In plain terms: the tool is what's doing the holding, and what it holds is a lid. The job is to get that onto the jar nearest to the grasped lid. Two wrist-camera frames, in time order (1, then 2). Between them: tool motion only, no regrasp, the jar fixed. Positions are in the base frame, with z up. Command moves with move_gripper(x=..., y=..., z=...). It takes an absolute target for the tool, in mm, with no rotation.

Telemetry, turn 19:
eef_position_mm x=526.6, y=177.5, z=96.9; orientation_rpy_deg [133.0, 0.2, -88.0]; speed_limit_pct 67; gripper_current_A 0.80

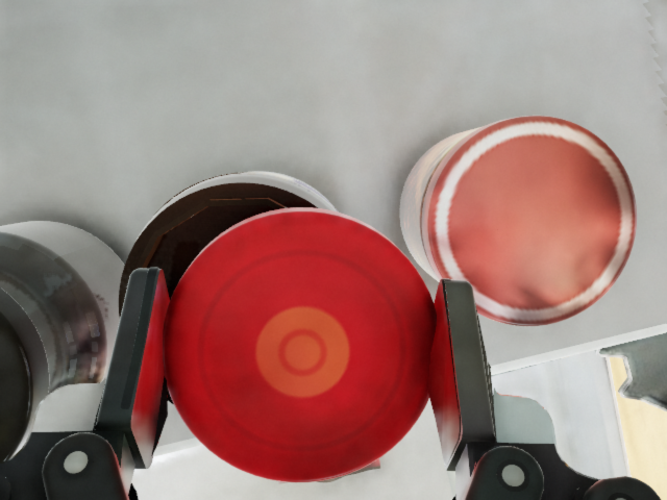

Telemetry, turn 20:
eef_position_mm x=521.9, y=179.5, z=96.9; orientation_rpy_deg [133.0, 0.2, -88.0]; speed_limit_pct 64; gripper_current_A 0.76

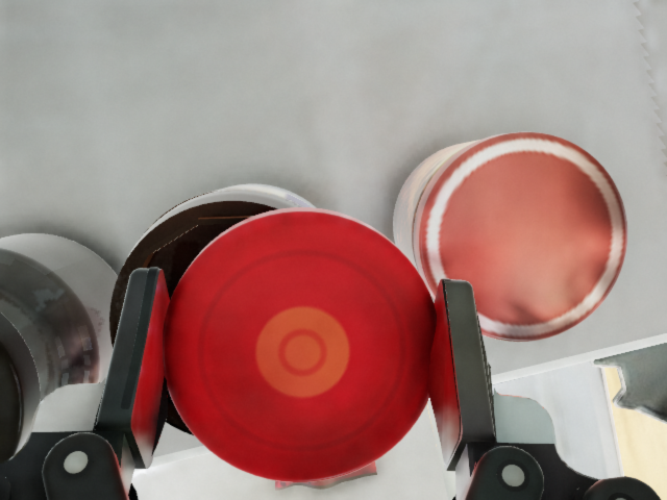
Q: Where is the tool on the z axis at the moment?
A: 96.9 mm

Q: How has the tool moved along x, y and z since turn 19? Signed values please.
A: x=-4.7, y=2.0, z=0.0
